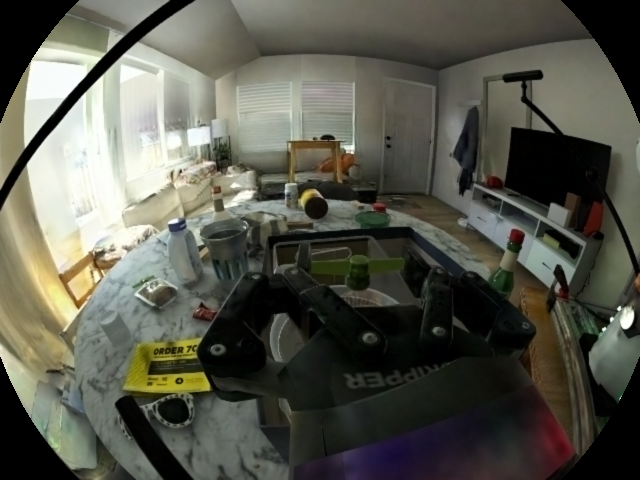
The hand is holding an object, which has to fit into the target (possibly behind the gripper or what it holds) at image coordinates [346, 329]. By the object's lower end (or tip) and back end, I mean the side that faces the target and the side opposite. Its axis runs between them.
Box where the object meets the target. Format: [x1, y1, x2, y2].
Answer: [160, 160, 470, 470]
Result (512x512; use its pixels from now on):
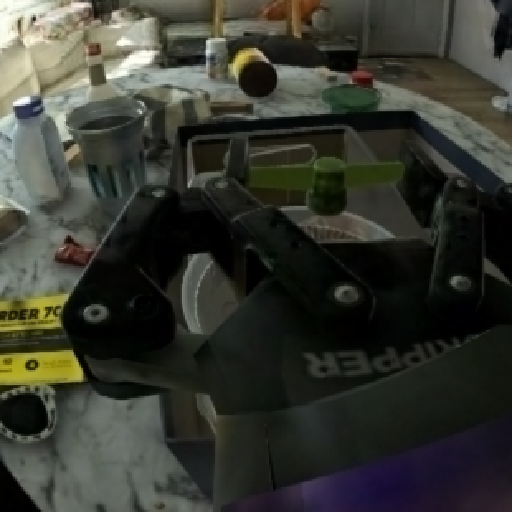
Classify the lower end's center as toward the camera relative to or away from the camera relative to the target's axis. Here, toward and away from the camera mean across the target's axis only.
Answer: Away
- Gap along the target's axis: 35 mm
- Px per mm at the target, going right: 2.2
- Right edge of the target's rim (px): (423, 286)
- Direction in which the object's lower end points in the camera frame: [0.01, 0.90, 0.44]
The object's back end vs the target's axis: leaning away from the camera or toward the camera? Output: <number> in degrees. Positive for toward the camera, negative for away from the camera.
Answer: 1
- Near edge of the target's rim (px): (293, 384)
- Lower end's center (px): (325, 206)
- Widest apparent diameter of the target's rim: 235 px
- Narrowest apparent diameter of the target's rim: 175 px
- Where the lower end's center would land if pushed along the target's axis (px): (319, 263)
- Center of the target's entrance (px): (307, 279)
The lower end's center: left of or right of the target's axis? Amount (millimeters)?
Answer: Right, 5 mm
